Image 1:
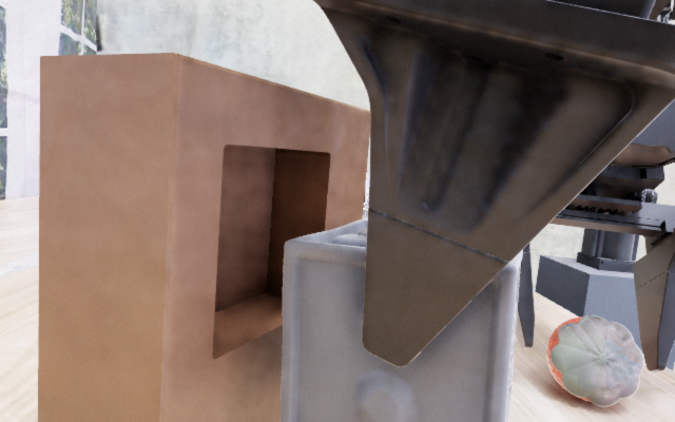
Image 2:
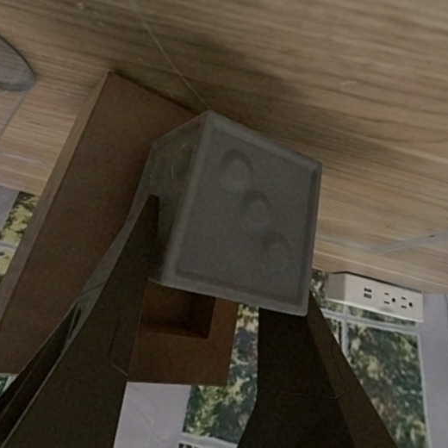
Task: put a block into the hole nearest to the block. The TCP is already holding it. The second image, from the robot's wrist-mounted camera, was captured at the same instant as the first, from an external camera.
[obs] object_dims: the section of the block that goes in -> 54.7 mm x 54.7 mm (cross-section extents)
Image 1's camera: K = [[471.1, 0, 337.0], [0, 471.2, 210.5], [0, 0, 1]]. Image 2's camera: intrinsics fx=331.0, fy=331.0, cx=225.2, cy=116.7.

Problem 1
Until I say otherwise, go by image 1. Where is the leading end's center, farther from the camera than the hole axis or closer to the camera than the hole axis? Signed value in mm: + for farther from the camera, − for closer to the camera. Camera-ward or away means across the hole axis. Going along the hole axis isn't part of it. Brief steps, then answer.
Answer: Image 1: leading end at (323, 315), hole at (280, 241)
Image 2: leading end at (188, 214), hole at (173, 264)
Let g be the gap along the axis, d the offset away from image 1's camera, and s the offset downward in image 1
s ≈ 18.9 mm
In image 1 it looks 17.4 mm out along the axis: 0.84 g + 0.54 d - 0.04 s = 17.4
In image 2 it looks 2.3 mm out along the axis: 0.47 g - 0.82 d + 0.32 s = 2.3
Solving: g = 13.6 mm, d = 12.4 mm
=> 12.4
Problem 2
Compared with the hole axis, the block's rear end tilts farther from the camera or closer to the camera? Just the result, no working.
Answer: farther
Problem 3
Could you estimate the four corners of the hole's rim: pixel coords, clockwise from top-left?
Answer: (223, 143), (330, 152), (318, 306), (212, 360)
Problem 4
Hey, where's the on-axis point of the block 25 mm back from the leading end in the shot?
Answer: (402, 328)
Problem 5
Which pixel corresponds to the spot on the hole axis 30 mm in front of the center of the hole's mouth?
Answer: (370, 258)
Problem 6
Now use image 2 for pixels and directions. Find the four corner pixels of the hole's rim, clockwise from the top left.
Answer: (139, 190), (230, 221), (208, 339), (95, 324)
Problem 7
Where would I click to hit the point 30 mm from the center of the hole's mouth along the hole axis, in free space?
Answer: (208, 270)
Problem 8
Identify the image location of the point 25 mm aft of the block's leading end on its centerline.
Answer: (214, 213)
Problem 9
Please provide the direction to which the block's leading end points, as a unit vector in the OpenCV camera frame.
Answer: [-0.52, 0.25, 0.82]
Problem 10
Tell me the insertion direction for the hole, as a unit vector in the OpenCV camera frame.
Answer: [-0.59, 0.27, 0.76]
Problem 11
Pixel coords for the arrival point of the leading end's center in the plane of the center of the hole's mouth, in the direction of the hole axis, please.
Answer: (174, 215)
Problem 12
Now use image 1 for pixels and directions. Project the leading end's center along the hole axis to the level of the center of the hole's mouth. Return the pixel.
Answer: (286, 305)
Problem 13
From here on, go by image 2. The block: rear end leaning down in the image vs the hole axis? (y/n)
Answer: yes
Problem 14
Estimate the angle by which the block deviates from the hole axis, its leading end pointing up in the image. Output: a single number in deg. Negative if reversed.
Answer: 2
